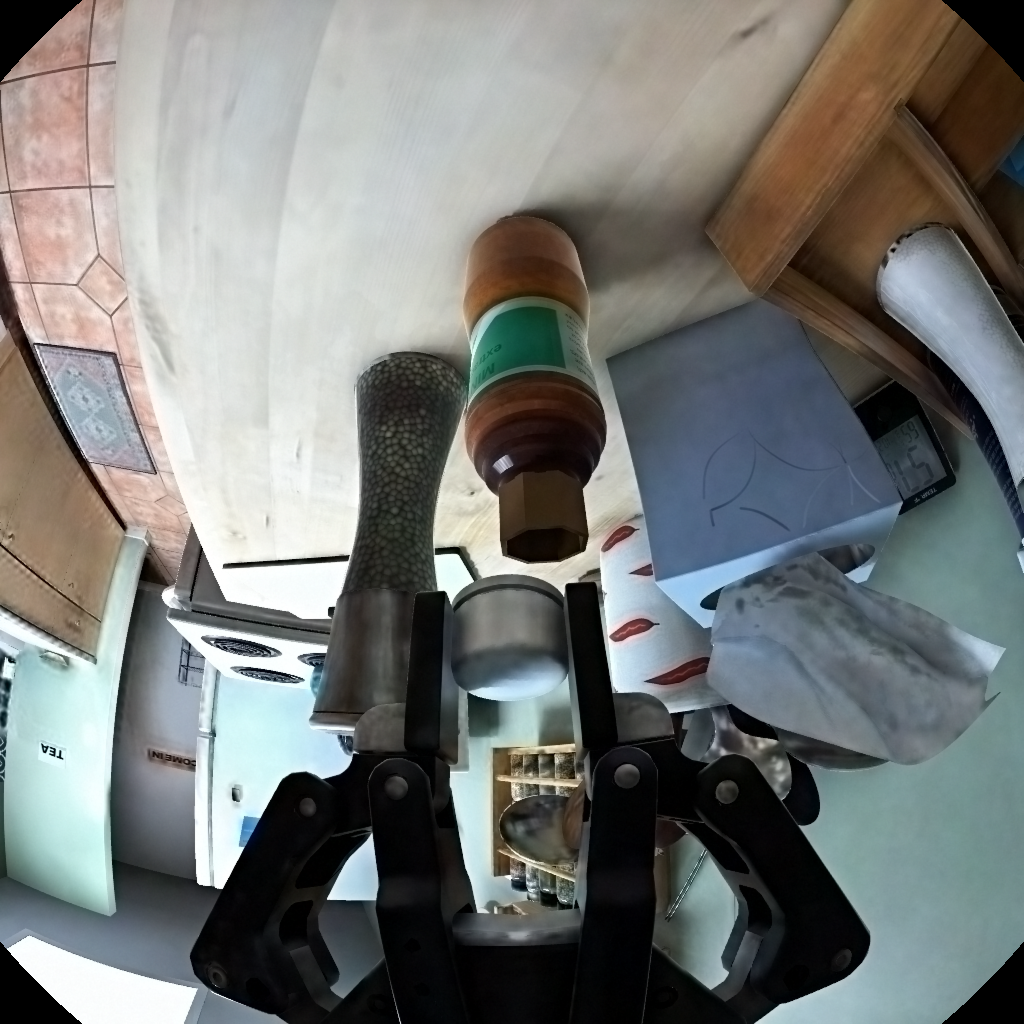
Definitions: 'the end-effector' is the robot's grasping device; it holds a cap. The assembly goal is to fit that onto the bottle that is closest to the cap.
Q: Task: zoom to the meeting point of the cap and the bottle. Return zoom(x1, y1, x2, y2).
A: zoom(370, 460, 680, 770)
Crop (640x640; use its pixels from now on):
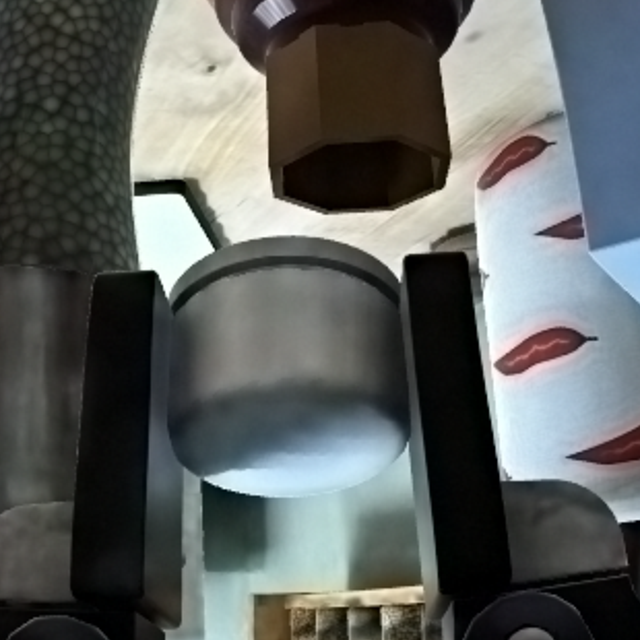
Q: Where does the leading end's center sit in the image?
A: (286, 313)
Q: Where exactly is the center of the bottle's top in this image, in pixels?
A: (360, 177)
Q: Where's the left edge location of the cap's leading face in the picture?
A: (167, 318)
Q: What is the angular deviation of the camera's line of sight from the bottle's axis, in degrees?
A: 65°
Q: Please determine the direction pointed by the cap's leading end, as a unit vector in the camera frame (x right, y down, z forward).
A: [-0.03, -0.65, 0.76]
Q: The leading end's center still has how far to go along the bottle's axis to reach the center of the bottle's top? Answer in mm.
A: 17 mm
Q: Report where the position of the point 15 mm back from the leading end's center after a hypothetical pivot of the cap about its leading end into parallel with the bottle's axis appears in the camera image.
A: (290, 431)
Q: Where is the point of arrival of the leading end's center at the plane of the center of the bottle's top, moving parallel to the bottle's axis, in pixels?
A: (282, 191)
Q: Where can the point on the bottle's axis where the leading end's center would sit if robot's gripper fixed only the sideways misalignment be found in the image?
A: (369, 302)
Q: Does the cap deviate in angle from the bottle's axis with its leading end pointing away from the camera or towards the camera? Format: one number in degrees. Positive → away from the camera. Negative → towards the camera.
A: 20
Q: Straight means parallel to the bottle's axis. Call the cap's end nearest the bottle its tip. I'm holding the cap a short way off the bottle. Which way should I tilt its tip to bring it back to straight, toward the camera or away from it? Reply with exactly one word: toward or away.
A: toward
